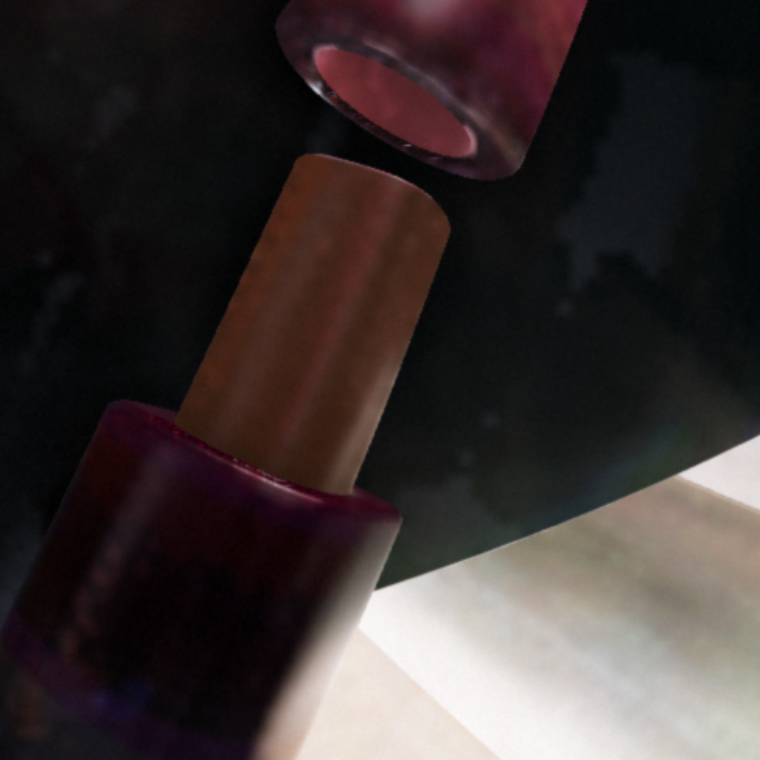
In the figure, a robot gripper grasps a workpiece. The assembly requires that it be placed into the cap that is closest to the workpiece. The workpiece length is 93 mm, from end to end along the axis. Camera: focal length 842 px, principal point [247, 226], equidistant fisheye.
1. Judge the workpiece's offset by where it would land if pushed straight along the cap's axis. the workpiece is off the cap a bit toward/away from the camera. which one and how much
away, 1.4 mm

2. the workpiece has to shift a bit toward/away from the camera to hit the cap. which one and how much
toward, 1.4 mm

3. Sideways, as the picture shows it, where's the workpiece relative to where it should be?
Too far right

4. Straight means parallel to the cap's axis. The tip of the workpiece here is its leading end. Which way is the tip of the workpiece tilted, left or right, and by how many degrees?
Left, 9 degrees
